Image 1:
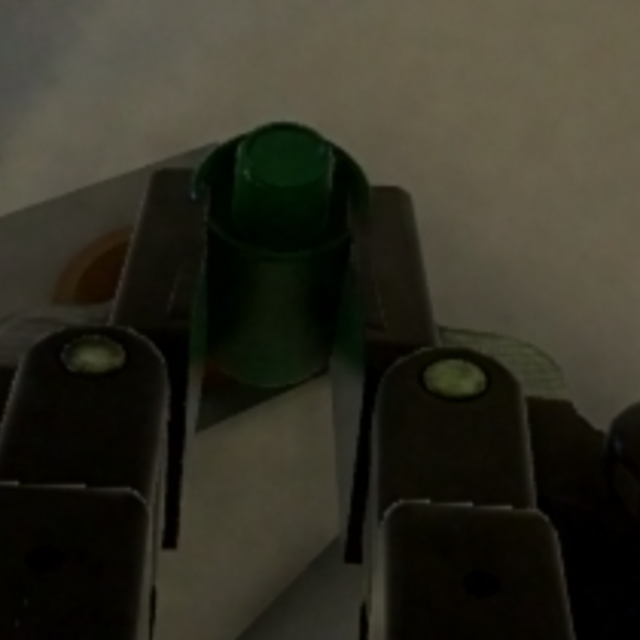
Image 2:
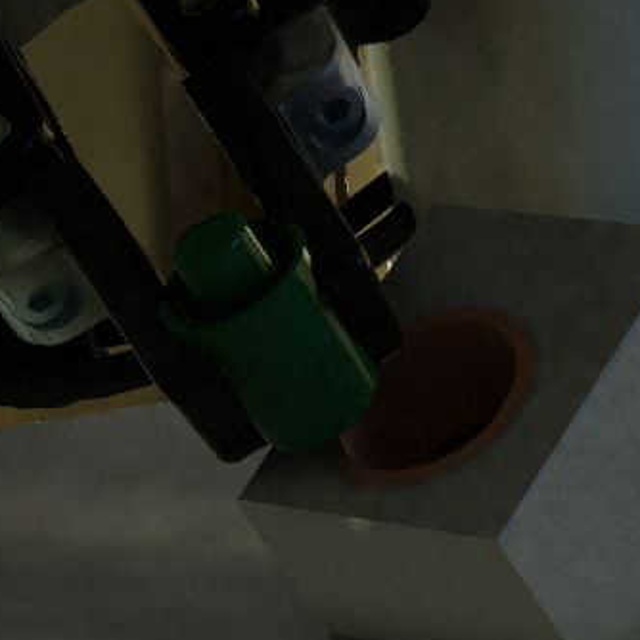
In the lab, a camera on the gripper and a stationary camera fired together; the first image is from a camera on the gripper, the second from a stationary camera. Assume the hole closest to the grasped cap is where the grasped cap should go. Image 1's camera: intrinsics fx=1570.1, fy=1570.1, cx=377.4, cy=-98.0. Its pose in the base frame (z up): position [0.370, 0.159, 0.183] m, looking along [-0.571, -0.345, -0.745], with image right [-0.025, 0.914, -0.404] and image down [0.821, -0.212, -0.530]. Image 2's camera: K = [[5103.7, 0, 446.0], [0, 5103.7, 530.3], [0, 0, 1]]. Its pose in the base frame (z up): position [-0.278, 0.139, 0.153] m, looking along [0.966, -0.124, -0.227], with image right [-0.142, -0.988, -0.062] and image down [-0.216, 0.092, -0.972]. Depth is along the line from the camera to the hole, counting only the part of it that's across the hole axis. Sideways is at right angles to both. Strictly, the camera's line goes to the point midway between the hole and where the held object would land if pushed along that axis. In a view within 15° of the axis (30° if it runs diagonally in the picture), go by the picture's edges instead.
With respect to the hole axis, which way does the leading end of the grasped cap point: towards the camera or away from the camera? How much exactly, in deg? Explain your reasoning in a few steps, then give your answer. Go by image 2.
If it were straight, the grasped cap would be seen about 53° from end-on
It's seen about 57° from end-on
Its tail end leans 57 - 53 = 4° away from the camera, so its leading end points towards the camera
So: Towards, 4°
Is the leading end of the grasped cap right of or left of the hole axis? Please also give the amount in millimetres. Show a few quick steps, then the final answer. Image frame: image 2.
Leading end at (320, 404), hole at (427, 395)
Gap along the axis ≈ 3.0 mm
Pushed straight in, it lands at (332, 420)
Its miss has a component of 92.9 px left
Scale that way ≈ 8.48 px/mm
Offset = 92.9 / 8.48 = 11.0 mm
So: Left, 11.0 mm
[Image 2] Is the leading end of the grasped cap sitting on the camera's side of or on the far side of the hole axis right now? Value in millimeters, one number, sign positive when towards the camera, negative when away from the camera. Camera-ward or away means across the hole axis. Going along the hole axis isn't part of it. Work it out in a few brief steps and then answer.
Image 2: leading end at (320, 404), hole at (427, 395)
Image 1: leading end at (268, 330), hole at (174, 301)
Let g be the gap along the axis, d the offset away from image 2's camera, and s the offset to the right in image 2
s ≈ -11.0 mm
In image 2 it looks 6.1 mm out along the axis: 0.79 g + 0.61 d + 0.01 s = 6.1
In image 1 it looks -2.8 mm out along the axis: 0.7 g - 0.71 d + 0.03 s = -2.8
Solving: g = 2.9 mm, d = 6.4 mm
So: -6.4
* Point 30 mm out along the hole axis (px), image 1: (186, 97)
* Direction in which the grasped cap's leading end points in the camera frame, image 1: [-0.10, 0.81, 0.57]
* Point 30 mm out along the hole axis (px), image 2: (310, 222)
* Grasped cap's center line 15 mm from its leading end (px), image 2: (259, 315)
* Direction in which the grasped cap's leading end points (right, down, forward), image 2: [0.46, 0.68, 0.57]
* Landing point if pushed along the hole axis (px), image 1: (266, 348)
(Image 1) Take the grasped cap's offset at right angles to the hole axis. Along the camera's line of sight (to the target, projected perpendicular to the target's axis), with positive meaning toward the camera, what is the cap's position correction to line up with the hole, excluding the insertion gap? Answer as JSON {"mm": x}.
{"mm": -6.4}
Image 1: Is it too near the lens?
Yes
